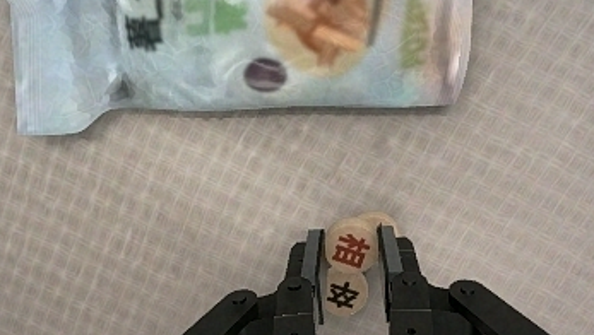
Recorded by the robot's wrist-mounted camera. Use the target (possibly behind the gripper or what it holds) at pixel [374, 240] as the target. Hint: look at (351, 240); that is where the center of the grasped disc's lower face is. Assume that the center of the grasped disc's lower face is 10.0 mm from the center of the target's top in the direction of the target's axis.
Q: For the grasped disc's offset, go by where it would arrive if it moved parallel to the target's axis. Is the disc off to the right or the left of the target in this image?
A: The left
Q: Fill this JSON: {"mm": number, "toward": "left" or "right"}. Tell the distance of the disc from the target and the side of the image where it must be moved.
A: {"mm": 10.4, "toward": "right"}
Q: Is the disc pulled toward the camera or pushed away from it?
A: pulled
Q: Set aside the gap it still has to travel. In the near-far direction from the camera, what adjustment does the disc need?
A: Move it farther from the camera.
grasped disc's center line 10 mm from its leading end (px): (351, 249)
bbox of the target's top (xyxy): [349, 216, 399, 263]
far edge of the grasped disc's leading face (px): (354, 264)
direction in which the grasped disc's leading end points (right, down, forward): [0.05, -0.25, 0.97]
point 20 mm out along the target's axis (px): (377, 256)
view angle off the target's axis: 20 degrees
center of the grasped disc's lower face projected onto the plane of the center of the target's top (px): (351, 233)
